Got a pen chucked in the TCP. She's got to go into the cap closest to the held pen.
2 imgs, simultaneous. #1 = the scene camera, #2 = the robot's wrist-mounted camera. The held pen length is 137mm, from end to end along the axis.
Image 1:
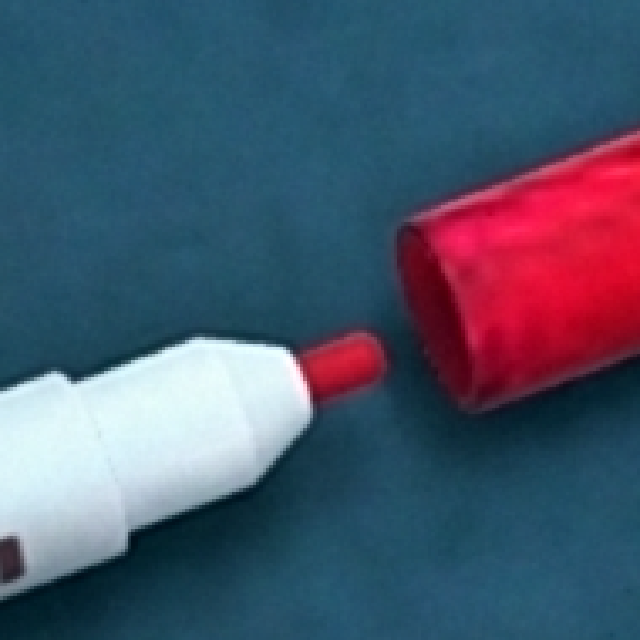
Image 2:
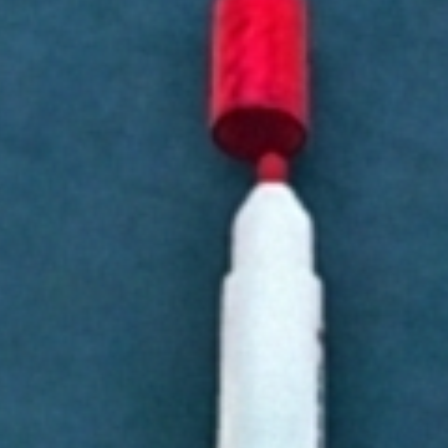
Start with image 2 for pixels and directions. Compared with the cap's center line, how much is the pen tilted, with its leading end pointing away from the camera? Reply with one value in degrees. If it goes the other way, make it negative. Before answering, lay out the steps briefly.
Leading end at (272, 157)
30 mm back along its center line: (272, 322)
If it were straight, that would be at (270, 323)
The difference has a component of 0.9 px toward the camera
At about 3.17 px/mm, that's 0.9 / 3.17 = 0.3 mm
Its tail end leans asin(0.3 / 30) = 1° that way, so its leading end points away from the camera
=> 1

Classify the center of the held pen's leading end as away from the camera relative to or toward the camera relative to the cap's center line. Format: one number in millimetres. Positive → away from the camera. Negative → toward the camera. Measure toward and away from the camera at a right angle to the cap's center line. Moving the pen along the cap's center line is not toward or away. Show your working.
Image 2: leading end at (272, 157), cap at (259, 136)
Image 1: leading end at (381, 353), cap at (436, 319)
Let g be the gap along the axis, d the offset away from image 2's camera, and s the offset to the right in image 2
s ≈ 2.2 mm
In image 2 it looks 3.4 mm out along the axis: 0.79 g + 0.62 d - 0.01 s = 3.4
In image 1 it looks 4.8 mm out along the axis: 0.97 g + 0.2 d - 0.13 s = 4.8
Solving: g = 5.6 mm, d = -1.6 mm
=> -1.6

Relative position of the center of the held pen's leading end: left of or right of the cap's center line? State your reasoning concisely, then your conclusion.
Leading end at (272, 157), cap at (259, 136)
Gap along the axis ≈ 5.5 mm
Pushed straight in, it lands at (272, 130)
Its miss has a component of 13.5 px right
Scale that way ≈ 6.21 px/mm
Offset = 13.5 / 6.21 = 2.2 mm
=> Right
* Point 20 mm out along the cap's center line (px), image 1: (194, 408)
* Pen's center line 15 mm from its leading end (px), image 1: (199, 420)
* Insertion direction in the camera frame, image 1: [0.90, -0.32, 0.30]
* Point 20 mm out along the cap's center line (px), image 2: (257, 238)
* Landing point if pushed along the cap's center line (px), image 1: (447, 328)
